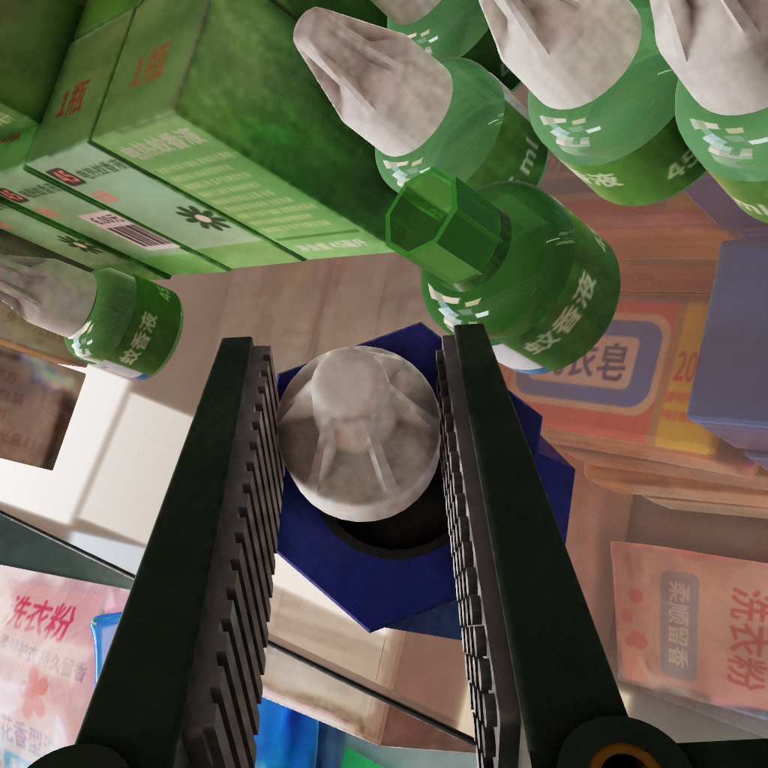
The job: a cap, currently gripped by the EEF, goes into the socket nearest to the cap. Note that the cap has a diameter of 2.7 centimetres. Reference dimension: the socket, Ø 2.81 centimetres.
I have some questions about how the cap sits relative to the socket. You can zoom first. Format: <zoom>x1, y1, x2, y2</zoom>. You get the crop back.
<zoom>140, 240, 520, 620</zoom>
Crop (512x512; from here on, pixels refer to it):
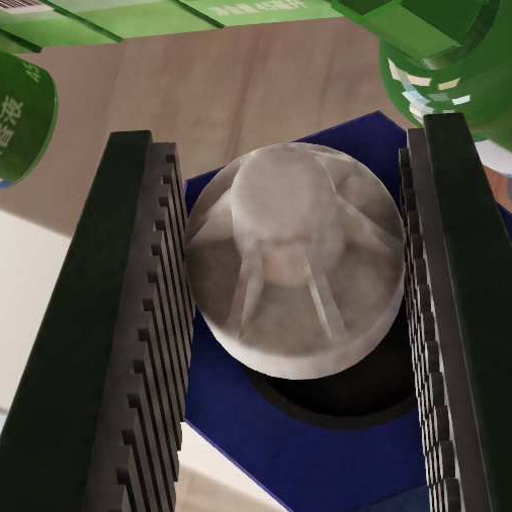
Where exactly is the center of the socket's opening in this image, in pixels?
(345, 310)
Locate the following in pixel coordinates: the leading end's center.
(300, 275)
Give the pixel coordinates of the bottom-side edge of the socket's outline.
(345, 417)
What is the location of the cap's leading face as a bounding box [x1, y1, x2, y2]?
[196, 176, 404, 379]
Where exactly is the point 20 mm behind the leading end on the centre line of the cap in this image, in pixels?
(292, 238)
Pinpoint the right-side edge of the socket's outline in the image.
(450, 310)
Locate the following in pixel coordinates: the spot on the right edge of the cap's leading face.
(404, 275)
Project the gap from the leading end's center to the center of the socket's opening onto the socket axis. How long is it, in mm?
Unclear when looking along the axis: roughly 0 to 8 mm. A look from the side would settle it.
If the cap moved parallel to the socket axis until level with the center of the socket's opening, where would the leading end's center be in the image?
(302, 282)
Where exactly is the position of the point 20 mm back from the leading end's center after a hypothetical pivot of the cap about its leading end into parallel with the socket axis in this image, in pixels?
(293, 246)
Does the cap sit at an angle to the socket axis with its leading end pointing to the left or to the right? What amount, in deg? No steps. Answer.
0°
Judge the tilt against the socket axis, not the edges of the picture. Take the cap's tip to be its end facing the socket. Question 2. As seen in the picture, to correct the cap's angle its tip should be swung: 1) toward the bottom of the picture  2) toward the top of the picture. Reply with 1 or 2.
2
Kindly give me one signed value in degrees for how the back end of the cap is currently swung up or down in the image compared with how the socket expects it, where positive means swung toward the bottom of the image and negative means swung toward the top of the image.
-3°
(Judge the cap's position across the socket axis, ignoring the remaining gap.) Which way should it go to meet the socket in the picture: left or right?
Right
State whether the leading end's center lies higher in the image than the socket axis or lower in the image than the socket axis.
Higher
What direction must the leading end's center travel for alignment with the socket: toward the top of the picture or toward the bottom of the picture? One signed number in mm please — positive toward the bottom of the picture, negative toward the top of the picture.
3.8
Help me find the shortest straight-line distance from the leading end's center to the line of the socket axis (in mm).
6.9
